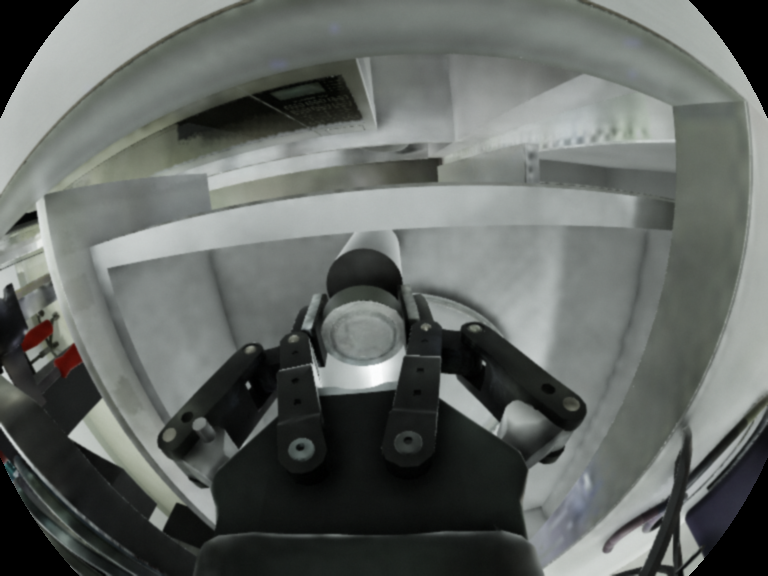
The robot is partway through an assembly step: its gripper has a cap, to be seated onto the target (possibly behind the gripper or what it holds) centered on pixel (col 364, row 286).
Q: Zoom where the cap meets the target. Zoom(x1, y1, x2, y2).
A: zoom(280, 230, 450, 400)
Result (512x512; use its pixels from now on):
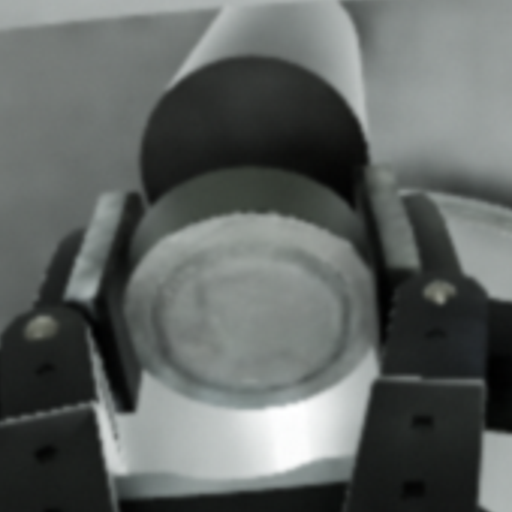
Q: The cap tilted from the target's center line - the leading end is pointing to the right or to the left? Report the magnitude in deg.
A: Left, 8°
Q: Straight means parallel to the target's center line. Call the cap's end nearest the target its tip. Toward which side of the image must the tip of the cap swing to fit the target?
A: Right
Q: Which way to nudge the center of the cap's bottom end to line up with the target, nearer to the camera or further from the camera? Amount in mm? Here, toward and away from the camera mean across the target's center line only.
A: Nearer, 12.7 mm
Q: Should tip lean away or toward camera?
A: away
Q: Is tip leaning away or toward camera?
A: toward
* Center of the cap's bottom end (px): [250, 270]
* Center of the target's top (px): [253, 169]
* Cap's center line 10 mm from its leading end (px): [251, 310]
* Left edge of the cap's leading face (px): [128, 254]
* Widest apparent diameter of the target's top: 232 px
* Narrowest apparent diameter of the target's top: 216 px
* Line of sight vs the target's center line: 21°
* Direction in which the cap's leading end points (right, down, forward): [-0.08, -0.54, 0.84]
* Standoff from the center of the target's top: 12.7 mm
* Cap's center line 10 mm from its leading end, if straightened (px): [244, 300]
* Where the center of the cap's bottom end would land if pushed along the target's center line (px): [256, 237]
